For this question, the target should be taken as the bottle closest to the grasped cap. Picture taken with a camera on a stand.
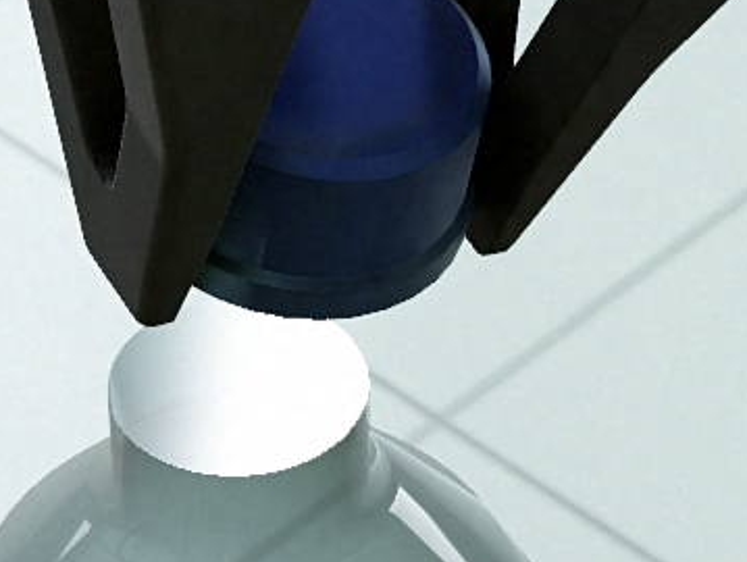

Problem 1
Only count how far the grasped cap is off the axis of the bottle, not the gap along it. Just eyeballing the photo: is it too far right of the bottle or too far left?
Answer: It's too far right.
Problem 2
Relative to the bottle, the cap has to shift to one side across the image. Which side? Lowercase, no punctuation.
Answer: left
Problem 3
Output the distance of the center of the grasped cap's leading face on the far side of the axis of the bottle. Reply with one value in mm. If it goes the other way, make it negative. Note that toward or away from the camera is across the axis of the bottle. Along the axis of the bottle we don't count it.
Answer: 10.5
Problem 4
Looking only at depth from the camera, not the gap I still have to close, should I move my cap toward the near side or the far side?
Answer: Toward the near side.
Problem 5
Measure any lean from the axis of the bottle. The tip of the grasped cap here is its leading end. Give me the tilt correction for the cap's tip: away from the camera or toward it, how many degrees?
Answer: Toward the camera, 4°
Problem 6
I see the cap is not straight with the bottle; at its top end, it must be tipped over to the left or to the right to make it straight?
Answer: It must be tipped to the left.
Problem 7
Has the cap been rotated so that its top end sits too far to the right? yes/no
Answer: yes
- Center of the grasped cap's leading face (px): [292, 189]
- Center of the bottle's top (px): [238, 385]
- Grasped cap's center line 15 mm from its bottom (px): [316, 82]
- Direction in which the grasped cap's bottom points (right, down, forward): [-0.21, 0.68, 0.70]
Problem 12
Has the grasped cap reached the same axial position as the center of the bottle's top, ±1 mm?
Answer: No
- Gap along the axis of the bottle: 16.6 mm
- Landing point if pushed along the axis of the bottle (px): [295, 311]
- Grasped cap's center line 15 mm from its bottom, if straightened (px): [289, 74]
